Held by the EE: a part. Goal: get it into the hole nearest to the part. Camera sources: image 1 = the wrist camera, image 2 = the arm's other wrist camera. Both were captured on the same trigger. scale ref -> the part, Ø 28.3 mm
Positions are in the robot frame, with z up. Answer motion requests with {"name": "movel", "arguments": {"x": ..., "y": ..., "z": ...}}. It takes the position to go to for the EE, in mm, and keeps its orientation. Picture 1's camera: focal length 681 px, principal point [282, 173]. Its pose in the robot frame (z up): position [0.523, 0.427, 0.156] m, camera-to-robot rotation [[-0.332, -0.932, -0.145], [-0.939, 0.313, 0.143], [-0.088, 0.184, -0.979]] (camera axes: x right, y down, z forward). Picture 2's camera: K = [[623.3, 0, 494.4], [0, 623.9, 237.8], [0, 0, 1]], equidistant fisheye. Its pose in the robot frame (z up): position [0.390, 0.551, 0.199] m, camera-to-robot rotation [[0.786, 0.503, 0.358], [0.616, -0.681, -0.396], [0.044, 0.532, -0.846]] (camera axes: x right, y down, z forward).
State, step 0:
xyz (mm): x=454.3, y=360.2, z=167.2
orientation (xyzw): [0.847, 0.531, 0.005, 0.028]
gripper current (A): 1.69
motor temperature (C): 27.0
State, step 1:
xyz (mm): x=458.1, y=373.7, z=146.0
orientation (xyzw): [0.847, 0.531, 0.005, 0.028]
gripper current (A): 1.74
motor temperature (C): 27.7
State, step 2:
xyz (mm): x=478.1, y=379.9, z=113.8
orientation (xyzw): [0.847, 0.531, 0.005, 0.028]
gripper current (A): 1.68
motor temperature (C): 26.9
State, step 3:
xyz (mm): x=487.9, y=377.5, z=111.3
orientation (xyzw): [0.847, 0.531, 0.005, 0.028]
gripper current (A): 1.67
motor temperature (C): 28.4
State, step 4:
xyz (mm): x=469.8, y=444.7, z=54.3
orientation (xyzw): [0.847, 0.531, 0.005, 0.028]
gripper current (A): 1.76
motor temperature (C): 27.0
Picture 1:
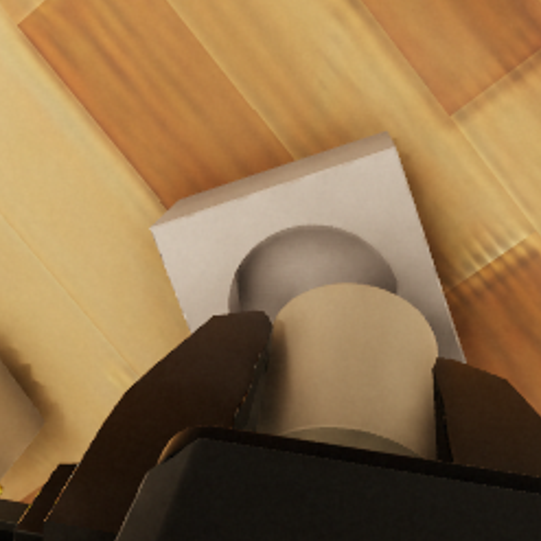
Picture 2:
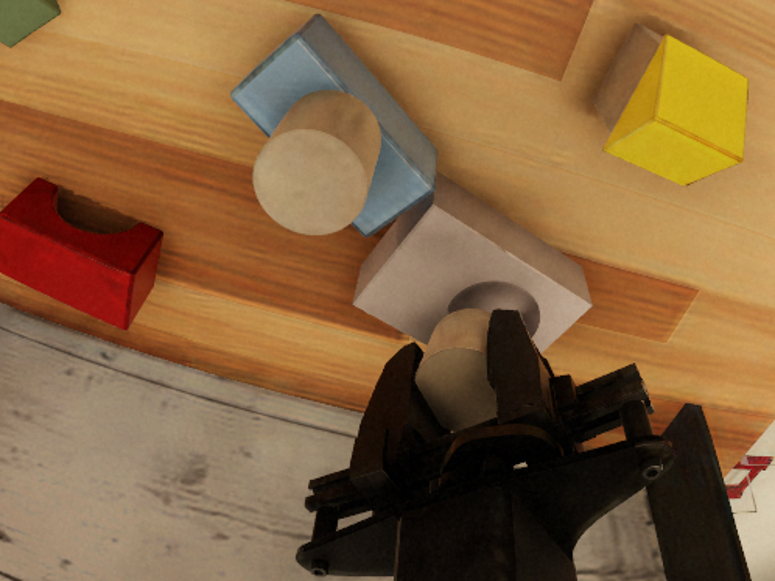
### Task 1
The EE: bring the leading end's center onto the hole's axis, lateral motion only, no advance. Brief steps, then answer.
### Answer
Now at x=469.8, y=444.7, z=54.3
Move by x=4.3, y=5.8, z=0.0
x: 469.8 + 4.3 = 474.1
y: 444.7 + 5.8 = 450.5
z: 54.3 + 0.0 = 54.3
=> {"name": "movel", "arguments": {"x": 474.1, "y": 450.5, "z": 54.3}}
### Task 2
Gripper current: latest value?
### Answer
1.76 A
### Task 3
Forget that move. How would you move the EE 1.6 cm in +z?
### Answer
{"name": "movel", "arguments": {"x": 469.8, "y": 444.7, "z": 70.3}}
